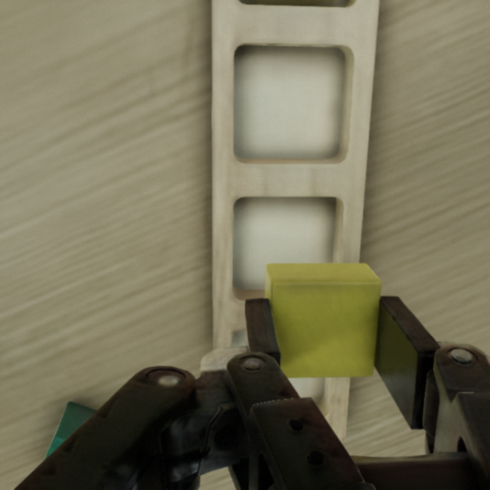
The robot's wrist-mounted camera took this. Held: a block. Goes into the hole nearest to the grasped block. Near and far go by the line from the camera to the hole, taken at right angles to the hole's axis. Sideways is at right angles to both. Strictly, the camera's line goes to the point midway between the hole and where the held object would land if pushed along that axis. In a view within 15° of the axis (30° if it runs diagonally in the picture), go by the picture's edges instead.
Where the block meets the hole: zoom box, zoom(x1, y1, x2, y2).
zoom(150, 140, 410, 400)
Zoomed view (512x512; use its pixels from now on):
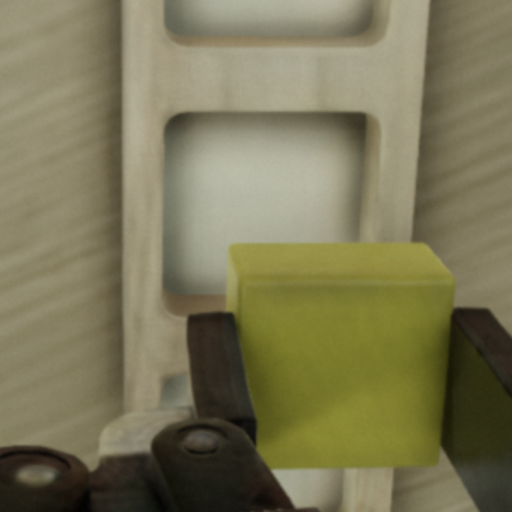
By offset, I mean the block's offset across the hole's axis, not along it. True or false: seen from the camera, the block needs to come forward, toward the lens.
True
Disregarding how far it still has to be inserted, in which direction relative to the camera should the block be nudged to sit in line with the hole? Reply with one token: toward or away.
toward
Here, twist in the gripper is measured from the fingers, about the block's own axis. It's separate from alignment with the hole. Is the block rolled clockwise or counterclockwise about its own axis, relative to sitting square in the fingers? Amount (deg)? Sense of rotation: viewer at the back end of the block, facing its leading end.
2° clockwise
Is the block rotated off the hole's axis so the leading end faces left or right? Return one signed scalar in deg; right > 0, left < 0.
0
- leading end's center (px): (322,332)
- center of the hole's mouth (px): (269,217)
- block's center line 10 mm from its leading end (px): (334,358)
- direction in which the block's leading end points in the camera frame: [-0.07, -0.28, 0.96]
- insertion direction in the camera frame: [-0.08, -0.29, 0.95]
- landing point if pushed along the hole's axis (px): (291,268)
